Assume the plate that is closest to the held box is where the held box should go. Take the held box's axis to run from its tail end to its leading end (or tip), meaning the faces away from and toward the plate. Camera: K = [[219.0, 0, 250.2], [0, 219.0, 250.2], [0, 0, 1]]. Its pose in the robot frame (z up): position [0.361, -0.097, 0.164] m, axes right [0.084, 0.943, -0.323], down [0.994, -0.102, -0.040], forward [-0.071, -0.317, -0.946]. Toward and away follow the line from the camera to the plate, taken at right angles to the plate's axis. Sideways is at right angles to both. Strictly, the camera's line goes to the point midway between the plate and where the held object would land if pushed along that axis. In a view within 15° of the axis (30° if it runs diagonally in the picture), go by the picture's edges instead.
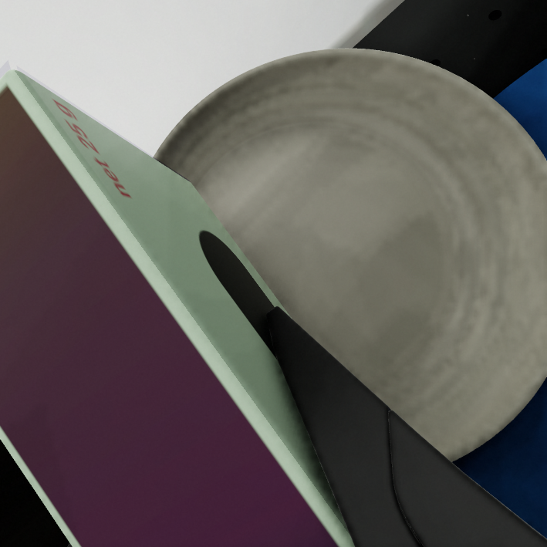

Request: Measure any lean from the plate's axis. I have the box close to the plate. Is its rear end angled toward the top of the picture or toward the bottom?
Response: Bottom

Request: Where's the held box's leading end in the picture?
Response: (238,319)

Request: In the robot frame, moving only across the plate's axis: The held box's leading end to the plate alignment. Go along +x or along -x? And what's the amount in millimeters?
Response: 26 mm -x

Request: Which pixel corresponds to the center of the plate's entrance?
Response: (280,255)

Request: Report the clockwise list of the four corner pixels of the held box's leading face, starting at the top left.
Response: (126,235), (190,181), (361,412), (285,456)

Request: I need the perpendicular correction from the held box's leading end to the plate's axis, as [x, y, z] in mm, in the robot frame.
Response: [-26.0, 17.0, 0.0]

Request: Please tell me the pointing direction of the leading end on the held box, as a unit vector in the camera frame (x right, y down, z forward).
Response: [0.12, -0.05, 0.99]

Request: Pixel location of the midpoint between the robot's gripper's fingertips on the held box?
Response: (220,360)

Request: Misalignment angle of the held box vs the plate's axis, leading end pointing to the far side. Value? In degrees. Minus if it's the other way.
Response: 8.8

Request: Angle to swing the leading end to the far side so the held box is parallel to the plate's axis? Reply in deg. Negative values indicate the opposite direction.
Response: -8.8

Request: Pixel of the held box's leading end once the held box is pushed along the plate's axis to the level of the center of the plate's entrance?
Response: (251,310)

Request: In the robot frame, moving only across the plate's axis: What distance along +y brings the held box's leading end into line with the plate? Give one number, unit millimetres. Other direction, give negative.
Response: 17

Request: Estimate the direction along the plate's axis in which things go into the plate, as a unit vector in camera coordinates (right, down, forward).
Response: [0.32, 0.04, 0.95]

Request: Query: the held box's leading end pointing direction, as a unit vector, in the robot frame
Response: [-0.11, -0.19, -0.98]

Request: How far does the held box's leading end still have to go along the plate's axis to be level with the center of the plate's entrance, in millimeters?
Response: Hard to tell from nearly end-on: about 13 to 25 mm. A look from the side would help.

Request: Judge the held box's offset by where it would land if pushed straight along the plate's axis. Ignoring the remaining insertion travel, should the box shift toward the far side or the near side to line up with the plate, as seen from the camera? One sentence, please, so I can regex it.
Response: It should shift toward the near side.

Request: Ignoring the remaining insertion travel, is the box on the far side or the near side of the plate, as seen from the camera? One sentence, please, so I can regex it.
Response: It is on the far side.
